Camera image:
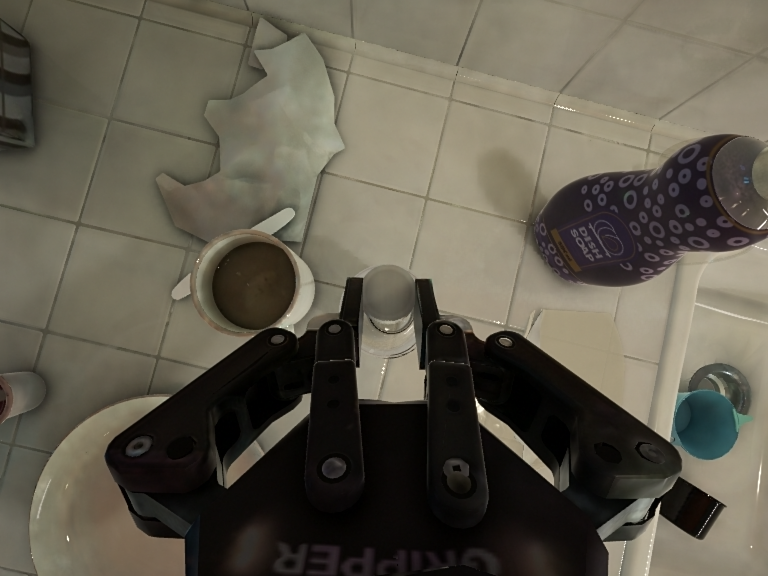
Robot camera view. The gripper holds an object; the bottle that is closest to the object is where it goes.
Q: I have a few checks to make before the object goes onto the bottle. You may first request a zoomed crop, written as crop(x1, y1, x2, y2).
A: crop(330, 240, 440, 350)
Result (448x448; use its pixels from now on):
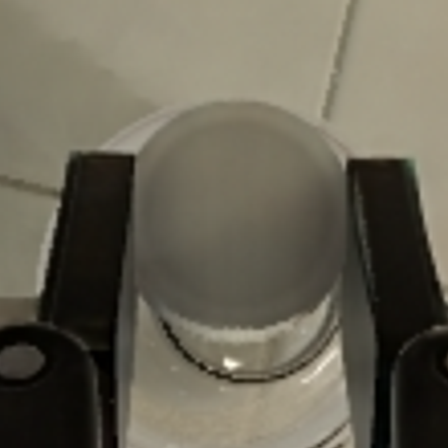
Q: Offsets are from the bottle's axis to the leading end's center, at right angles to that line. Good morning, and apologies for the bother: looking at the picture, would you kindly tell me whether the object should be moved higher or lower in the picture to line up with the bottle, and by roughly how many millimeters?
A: Lower, by 6.3 mm
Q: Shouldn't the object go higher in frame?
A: No
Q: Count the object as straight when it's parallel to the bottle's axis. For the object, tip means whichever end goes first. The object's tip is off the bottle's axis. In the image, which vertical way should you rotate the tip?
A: Up
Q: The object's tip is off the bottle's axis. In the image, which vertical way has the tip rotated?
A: Down
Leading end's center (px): (233, 229)
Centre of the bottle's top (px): (252, 286)
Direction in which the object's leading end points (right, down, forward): [-0.03, 0.17, 0.99]
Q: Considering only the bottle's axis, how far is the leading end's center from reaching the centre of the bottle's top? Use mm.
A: Unclear from nearly end-on: roughly 10 to 32 mm. A look from the side would settle it.
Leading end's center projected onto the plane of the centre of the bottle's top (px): (222, 238)
